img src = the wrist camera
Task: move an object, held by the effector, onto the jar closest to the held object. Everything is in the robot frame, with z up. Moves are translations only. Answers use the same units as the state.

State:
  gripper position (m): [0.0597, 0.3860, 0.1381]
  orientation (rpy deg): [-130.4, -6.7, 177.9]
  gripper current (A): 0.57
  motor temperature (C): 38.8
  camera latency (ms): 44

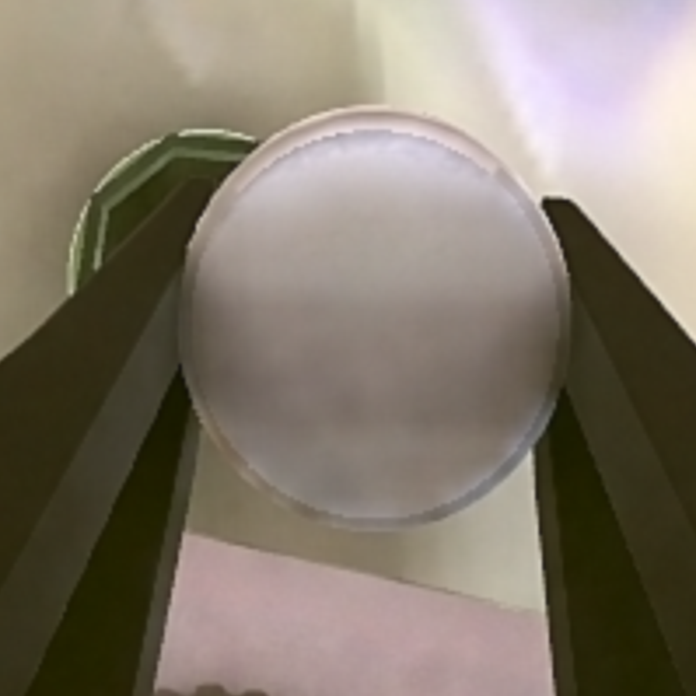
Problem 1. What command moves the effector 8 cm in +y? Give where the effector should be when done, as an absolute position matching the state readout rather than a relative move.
[0.0597, 0.4660, 0.1381]
